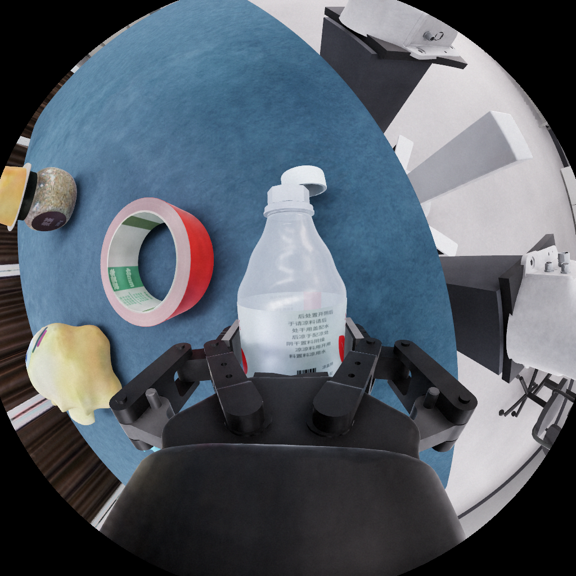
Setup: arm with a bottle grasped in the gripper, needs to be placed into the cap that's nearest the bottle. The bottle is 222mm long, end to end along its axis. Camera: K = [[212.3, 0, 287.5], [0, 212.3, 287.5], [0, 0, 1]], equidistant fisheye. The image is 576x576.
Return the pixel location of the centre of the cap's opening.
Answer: [304, 191]
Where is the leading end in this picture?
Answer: [288, 190]
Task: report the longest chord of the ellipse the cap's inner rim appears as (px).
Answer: 39
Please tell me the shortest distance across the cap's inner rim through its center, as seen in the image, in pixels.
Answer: 12
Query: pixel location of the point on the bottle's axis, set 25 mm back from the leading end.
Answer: [289, 228]
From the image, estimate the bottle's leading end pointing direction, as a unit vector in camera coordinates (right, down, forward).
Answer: [-0.03, -0.99, -0.11]
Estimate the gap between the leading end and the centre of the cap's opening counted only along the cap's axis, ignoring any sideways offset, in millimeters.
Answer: 3.6
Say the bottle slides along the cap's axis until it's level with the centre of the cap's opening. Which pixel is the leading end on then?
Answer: [287, 185]
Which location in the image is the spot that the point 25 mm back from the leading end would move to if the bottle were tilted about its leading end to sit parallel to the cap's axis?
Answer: [293, 227]
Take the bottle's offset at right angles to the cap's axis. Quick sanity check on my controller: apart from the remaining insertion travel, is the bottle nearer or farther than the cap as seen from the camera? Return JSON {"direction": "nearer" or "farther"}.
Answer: {"direction": "nearer"}
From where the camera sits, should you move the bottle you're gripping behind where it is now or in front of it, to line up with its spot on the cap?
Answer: Behind
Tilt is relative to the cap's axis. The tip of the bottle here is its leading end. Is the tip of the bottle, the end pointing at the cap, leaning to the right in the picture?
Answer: Yes
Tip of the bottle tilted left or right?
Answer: Right
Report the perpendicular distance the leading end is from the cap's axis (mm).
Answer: 19.2
